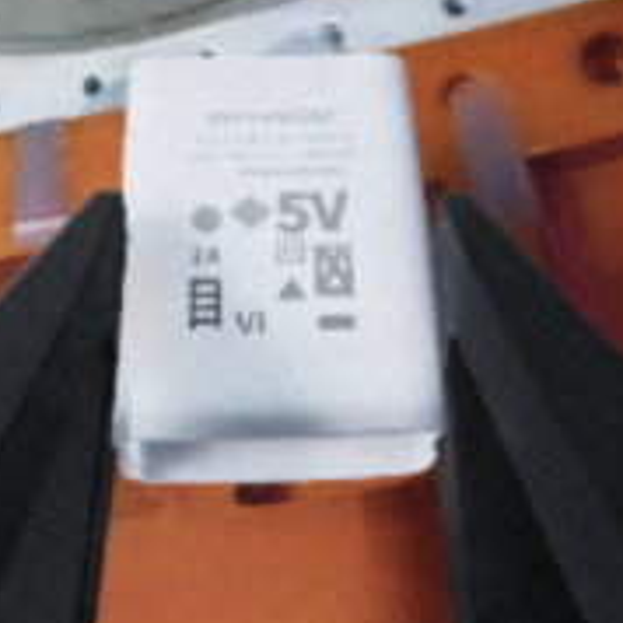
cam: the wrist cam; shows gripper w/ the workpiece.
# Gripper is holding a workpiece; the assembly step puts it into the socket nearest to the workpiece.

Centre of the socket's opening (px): (345, 340)
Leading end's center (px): (271, 303)
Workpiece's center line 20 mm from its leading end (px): (275, 239)
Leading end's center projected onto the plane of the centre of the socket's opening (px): (318, 361)
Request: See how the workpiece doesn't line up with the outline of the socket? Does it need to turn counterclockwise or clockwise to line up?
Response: counterclockwise
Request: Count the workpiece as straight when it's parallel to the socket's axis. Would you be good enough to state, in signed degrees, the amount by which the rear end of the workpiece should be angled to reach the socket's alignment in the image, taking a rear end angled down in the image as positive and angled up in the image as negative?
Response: +2°
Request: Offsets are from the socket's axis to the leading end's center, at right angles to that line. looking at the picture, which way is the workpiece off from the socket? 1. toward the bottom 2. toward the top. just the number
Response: 1
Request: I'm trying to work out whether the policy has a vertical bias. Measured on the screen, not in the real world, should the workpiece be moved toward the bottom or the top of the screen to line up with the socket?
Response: Top
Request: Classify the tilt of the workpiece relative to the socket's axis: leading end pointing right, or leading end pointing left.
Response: Left
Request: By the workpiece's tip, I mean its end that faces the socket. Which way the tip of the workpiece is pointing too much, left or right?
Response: It points too much to the left.
